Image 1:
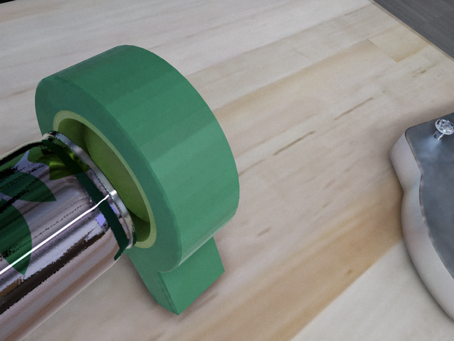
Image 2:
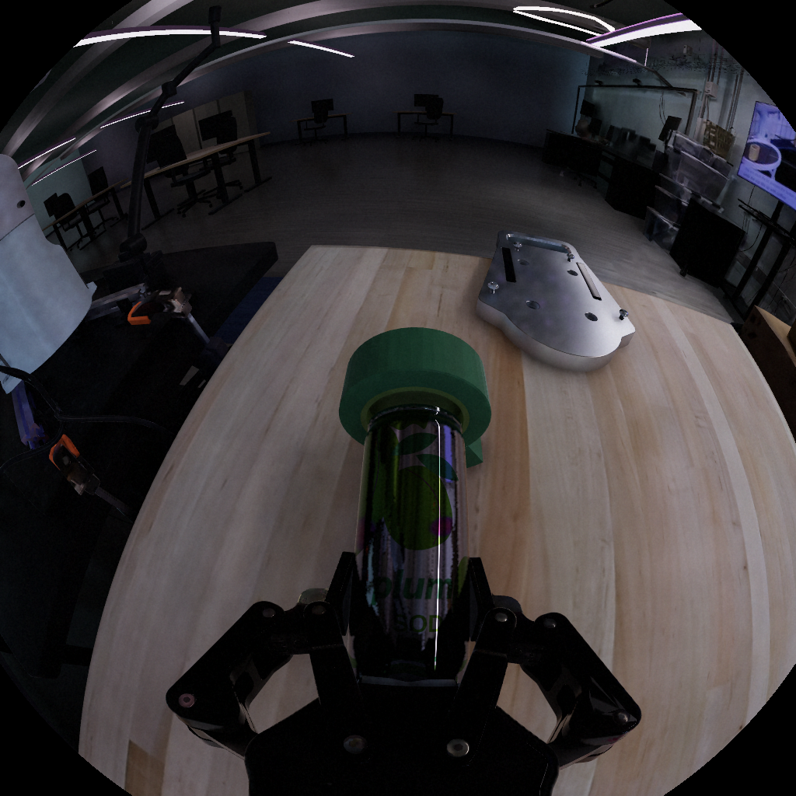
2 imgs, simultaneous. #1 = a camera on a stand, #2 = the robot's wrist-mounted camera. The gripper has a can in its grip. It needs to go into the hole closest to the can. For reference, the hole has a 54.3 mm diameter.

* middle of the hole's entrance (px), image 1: (102, 183)
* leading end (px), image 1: (91, 189)
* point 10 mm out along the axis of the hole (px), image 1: (79, 197)
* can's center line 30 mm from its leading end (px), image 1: (18, 241)
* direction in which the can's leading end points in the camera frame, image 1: [0.67, -0.55, 0.50]
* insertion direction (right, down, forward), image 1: [0.66, -0.51, 0.55]
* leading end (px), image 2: (414, 429)
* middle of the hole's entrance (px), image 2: (414, 422)
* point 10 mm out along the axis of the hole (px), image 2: (414, 437)
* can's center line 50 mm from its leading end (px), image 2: (413, 519)
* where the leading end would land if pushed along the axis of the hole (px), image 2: (415, 422)
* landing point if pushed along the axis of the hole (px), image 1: (102, 183)
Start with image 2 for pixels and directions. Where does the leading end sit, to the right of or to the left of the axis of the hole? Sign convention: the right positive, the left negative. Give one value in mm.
0.1
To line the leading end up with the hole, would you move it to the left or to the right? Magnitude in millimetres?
left, 0.1 mm
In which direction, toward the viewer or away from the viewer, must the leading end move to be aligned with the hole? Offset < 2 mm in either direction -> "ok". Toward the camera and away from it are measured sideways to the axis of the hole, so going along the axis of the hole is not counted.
ok
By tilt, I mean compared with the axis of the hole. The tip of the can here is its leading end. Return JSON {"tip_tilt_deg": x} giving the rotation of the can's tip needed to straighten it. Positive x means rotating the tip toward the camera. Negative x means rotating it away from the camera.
{"tip_tilt_deg": -4}
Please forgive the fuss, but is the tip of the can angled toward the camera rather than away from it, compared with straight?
Yes
